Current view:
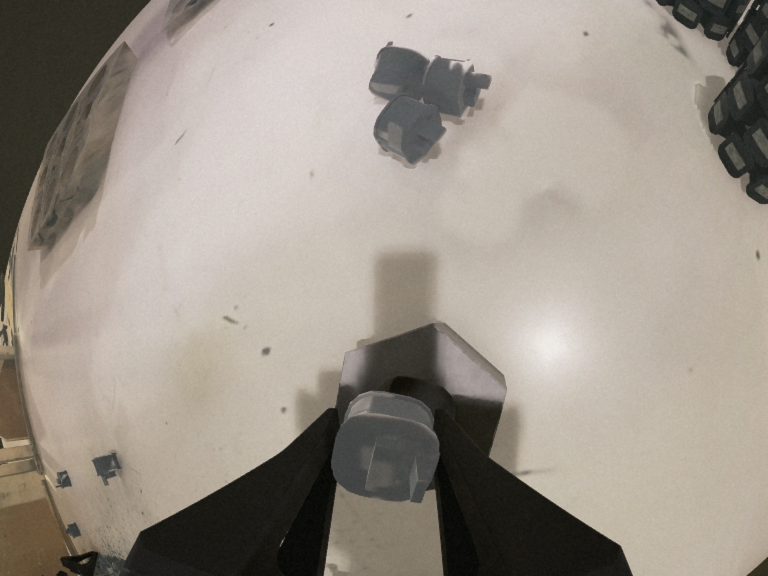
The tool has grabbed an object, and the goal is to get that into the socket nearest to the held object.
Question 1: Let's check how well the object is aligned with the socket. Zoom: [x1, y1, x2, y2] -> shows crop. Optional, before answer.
[250, 300, 470, 520]
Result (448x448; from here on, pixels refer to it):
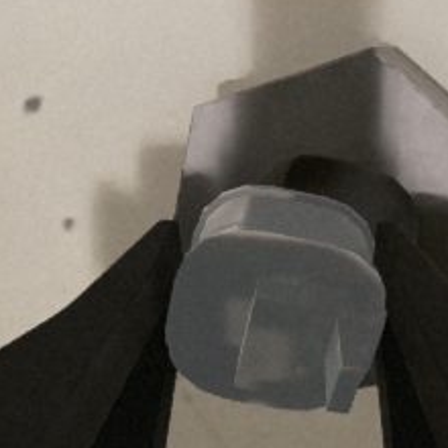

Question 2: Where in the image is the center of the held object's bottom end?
[279, 270]

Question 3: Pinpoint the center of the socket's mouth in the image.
[330, 240]

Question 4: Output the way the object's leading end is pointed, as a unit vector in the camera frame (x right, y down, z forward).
[0.05, -0.03, 1.00]

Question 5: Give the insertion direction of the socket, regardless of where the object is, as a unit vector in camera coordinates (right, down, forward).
[0.32, 0.10, 0.94]

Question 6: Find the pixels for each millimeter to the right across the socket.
5.0

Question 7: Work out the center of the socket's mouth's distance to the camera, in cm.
13.5 cm

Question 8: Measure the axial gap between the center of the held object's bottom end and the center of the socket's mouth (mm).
18.0

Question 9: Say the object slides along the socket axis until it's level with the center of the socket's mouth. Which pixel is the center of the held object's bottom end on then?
[307, 242]

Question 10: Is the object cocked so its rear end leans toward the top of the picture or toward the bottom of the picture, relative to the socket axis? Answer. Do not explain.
down

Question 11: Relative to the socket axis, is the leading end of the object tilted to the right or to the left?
left

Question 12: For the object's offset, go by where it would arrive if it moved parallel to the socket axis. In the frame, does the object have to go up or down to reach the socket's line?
It has to go up in the frame.

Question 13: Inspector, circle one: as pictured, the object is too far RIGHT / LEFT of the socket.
Left
